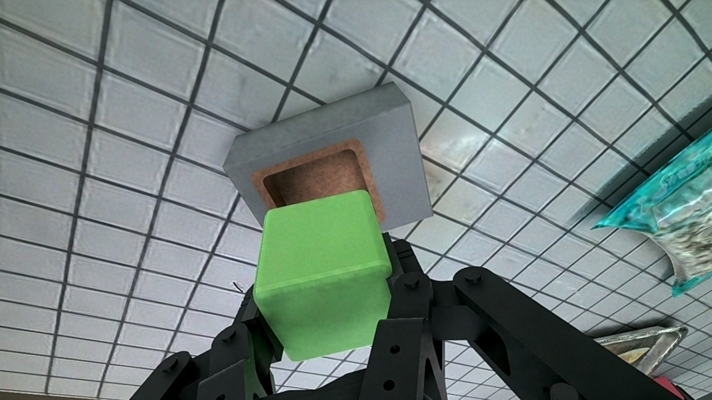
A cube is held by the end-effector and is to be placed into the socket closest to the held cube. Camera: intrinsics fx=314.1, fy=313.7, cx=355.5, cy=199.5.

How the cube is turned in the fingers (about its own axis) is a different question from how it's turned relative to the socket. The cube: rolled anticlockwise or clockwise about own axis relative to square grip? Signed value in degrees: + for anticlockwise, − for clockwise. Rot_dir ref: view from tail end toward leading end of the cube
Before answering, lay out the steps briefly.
Across its leading end, its midline runs from (281, 244) to (372, 224)
Square in the fingers, that would run from (282, 247) to (372, 220)
So it's rolled about 6° clockwise
Answer: -6
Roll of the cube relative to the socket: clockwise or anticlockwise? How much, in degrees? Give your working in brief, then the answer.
Across its leading end, its midline runs from (281, 244) to (372, 224)
Matched to the socket, that would run from (283, 248) to (371, 219)
So it's rolled about 7° clockwise
Answer: clockwise, 7°
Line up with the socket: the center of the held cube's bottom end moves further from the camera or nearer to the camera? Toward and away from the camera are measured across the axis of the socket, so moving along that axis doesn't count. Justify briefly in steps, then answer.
Leading end at (327, 234), socket at (323, 199)
Gap along the axis ≈ 34.8 mm
Pushed straight in, it lands at (323, 196)
Its miss has a component of 3.4 px nearer to the camera
Scale that way ≈ 1.36 px/mm
Offset = 3.4 / 1.36 = 2.5 mm
Answer: further
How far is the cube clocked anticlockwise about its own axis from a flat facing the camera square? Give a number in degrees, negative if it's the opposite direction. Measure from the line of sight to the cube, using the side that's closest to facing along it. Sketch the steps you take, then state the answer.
Across its leading end, its midline runs from (281, 244) to (372, 224)
Square to the camera, that would run from (279, 239) to (373, 229)
So it's rolled about 9° anticlockwise
Answer: +9
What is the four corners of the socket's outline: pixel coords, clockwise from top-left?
(259, 178), (353, 146), (377, 218), (298, 243)
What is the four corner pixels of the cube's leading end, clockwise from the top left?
(265, 209), (366, 186), (378, 255), (294, 274)
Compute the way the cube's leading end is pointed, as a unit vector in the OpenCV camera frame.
[-0.14, -0.57, 0.81]
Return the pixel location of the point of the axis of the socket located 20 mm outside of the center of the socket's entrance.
(324, 220)
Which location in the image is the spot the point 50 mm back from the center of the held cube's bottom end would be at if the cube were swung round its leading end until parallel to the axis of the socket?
(334, 320)
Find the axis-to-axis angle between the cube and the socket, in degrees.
0°
